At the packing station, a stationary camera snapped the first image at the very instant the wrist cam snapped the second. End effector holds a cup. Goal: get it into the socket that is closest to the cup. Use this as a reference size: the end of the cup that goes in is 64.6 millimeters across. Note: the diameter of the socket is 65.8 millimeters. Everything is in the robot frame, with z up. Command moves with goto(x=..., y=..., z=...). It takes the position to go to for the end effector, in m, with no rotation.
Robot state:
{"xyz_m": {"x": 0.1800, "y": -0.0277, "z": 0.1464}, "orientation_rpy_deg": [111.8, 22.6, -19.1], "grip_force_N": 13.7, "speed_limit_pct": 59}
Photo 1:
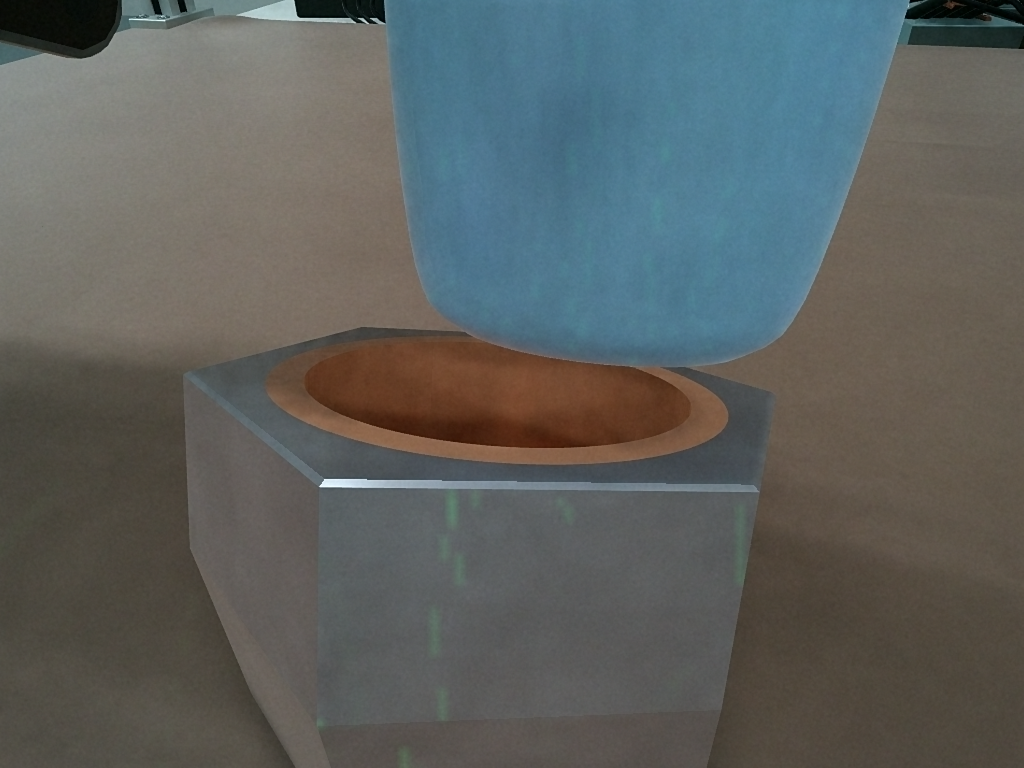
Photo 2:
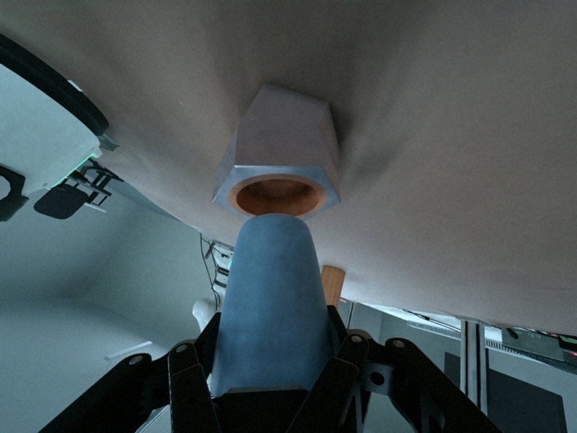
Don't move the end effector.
goto(x=0.1800, y=-0.0277, z=0.1464)
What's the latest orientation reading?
[111.8, 22.6, -19.1]
